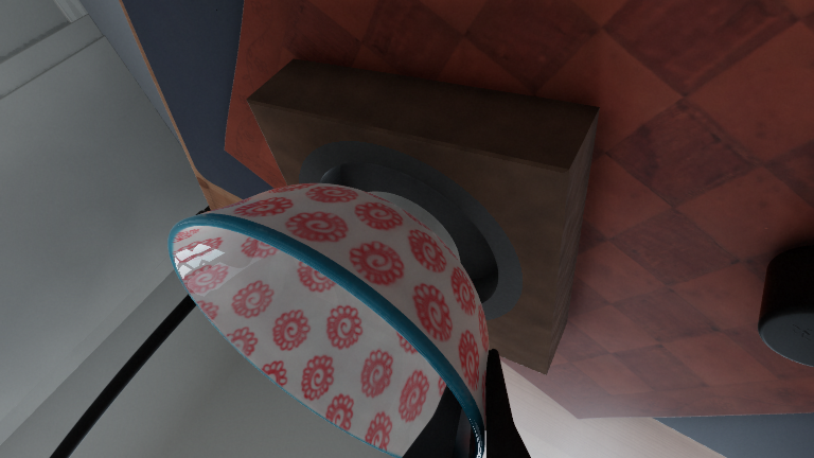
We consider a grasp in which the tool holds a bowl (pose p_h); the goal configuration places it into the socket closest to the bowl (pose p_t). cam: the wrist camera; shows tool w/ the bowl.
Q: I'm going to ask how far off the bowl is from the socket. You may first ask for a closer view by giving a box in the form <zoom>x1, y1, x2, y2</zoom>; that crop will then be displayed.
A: <zoom>220, 0, 650, 430</zoom>
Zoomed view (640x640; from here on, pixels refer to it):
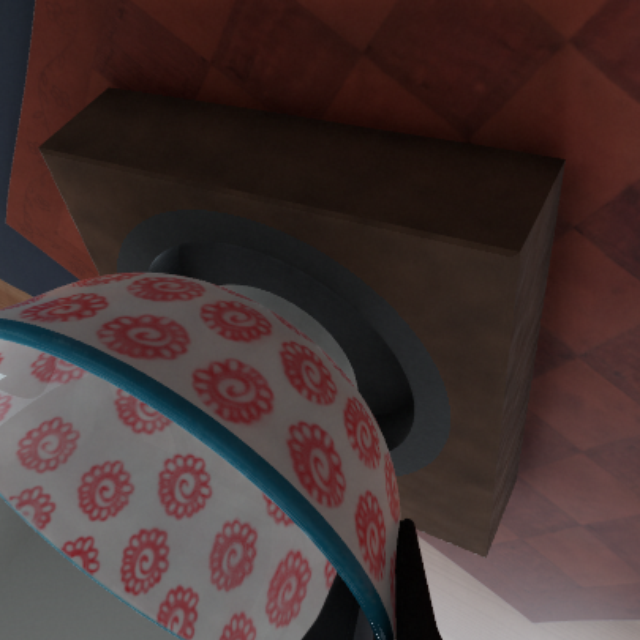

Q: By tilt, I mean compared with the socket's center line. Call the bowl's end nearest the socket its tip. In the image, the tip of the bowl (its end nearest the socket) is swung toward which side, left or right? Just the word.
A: right

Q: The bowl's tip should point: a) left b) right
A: a

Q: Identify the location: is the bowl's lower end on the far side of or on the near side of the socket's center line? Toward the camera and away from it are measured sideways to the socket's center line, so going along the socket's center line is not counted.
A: near side

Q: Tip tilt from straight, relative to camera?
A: 3° away from the camera.
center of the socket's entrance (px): [271, 360]
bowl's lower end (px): [273, 357]
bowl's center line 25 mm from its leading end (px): [221, 426]
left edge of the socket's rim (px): [146, 275]
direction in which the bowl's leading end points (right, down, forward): [0.50, -0.65, 0.57]
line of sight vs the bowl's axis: 57°
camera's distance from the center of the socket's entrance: 20.0 cm
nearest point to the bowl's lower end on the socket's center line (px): [264, 371]
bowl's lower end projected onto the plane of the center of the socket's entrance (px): [280, 346]
